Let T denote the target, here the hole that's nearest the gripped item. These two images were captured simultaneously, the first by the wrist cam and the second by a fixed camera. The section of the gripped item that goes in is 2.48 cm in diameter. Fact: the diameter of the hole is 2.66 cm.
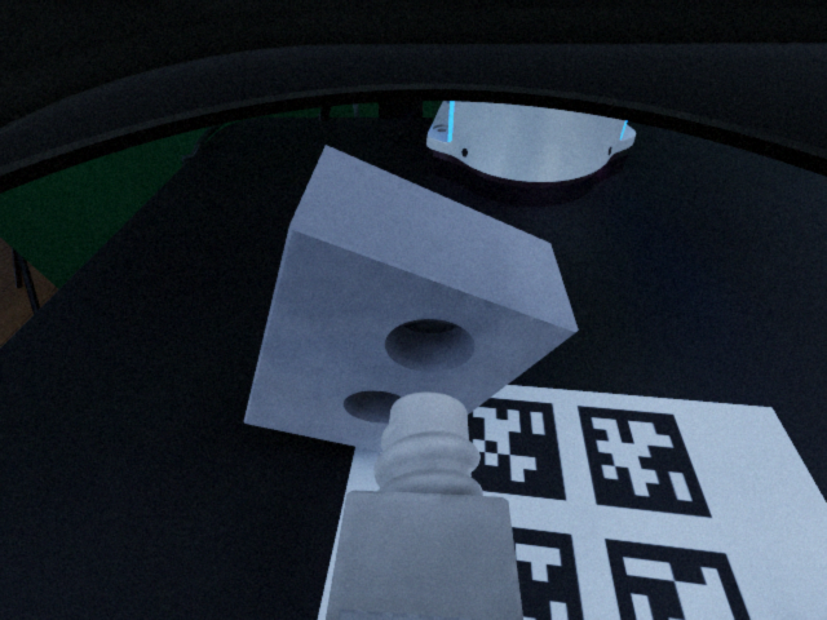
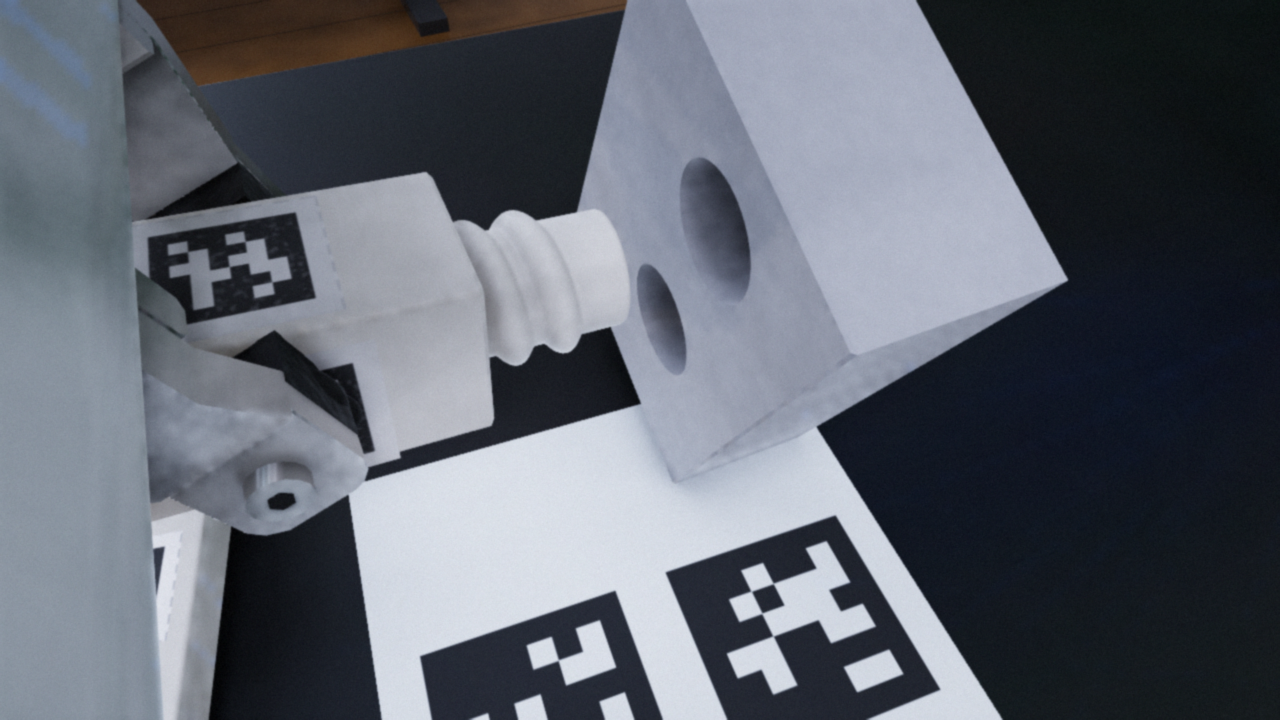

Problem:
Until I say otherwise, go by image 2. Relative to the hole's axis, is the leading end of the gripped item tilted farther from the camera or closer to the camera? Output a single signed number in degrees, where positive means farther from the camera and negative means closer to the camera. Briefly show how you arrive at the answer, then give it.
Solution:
If it were straight, the gripped item would be seen about 74° from end-on
It's seen about 71° from end-on
Its back end leans 74 - 71 = 3° closer to the camera, so its leading end points farther from the camera
Final answer: 3
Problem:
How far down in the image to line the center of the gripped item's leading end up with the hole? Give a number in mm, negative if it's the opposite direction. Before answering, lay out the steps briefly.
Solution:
Leading end at (608, 267), hole at (712, 232)
Gap along the axis ≈ 20.1 mm
Pushed straight in, it lands at (712, 236)
Its miss has a component of 3.7 px down in the image
Scale that way ≈ 5.68 px/mm
Offset = 3.7 / 5.68 = 0.7 mm
Final answer: -0.7
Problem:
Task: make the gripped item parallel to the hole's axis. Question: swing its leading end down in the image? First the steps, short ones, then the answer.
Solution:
Leading end at (608, 267)
50 mm back along its center line: (301, 336)
If it were straight, that would be at (307, 354)
The difference has a component of 18.6 px up in the image
At about 6.64 px/mm, that's 18.6 / 6.64 = 2.8 mm
Its back end leans asin(2.8 / 50) = 3° that way, so its leading end points down in the image
Final answer: no
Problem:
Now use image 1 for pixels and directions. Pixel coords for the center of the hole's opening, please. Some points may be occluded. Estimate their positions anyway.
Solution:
(429, 347)
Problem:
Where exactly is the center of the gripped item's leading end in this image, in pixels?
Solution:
(428, 412)
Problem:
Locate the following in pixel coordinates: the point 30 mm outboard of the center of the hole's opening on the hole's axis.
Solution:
(427, 448)
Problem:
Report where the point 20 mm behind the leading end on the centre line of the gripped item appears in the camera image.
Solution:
(426, 492)
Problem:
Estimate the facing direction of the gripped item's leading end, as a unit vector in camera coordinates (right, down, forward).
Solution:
[0.05, -0.70, 0.72]
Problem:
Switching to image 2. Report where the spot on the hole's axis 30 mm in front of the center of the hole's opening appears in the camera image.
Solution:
(553, 278)
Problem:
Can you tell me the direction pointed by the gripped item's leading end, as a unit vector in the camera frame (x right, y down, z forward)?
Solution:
[0.91, -0.25, 0.33]
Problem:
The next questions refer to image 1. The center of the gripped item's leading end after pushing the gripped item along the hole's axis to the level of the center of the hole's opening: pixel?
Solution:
(429, 349)
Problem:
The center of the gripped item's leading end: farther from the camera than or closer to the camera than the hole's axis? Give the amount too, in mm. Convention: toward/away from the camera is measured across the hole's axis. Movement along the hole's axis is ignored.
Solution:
0.8 mm farther
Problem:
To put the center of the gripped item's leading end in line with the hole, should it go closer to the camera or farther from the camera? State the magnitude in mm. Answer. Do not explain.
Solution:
0.8 mm closer
